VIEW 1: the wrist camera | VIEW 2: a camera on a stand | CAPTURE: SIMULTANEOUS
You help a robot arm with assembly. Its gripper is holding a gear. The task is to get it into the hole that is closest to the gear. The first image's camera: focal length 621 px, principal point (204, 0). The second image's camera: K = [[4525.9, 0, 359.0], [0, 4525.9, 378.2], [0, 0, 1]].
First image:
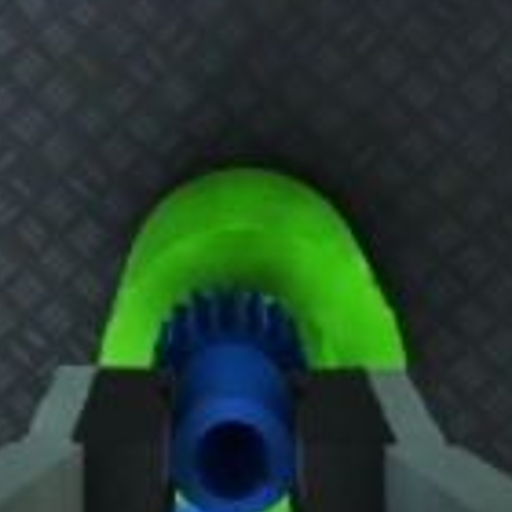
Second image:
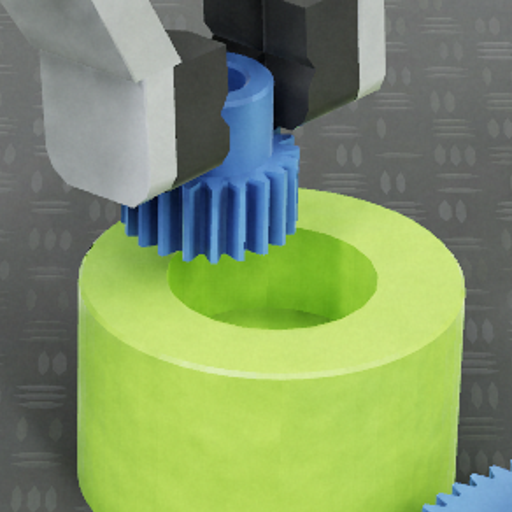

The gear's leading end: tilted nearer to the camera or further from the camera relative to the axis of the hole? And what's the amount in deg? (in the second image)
0 degrees
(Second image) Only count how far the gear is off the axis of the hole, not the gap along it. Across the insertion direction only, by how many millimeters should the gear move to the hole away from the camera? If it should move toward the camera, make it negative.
-2 mm
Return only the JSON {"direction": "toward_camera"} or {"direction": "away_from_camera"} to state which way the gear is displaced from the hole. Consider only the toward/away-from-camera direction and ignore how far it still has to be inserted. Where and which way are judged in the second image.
{"direction": "away_from_camera"}
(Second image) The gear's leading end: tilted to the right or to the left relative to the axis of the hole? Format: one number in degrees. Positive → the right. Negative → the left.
0
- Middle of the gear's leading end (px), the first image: (229, 354)
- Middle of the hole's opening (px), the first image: (252, 377)
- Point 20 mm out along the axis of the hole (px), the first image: (260, 478)
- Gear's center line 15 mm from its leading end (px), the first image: (231, 426)
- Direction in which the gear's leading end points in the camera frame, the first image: [0.02, -0.03, 1.00]
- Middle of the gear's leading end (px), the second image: (209, 220)
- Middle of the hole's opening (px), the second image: (272, 276)
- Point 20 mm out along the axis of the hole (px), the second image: (276, 136)
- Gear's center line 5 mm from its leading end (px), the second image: (209, 185)
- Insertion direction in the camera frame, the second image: [-0.04, 0.86, 0.51]
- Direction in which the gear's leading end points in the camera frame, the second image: [-0.03, 0.86, 0.50]
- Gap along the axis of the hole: 0.006 m
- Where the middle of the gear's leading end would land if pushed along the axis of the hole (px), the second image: (208, 265)
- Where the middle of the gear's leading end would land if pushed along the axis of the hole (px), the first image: (228, 329)
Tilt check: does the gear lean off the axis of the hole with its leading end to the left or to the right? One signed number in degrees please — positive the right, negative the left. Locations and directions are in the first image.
0
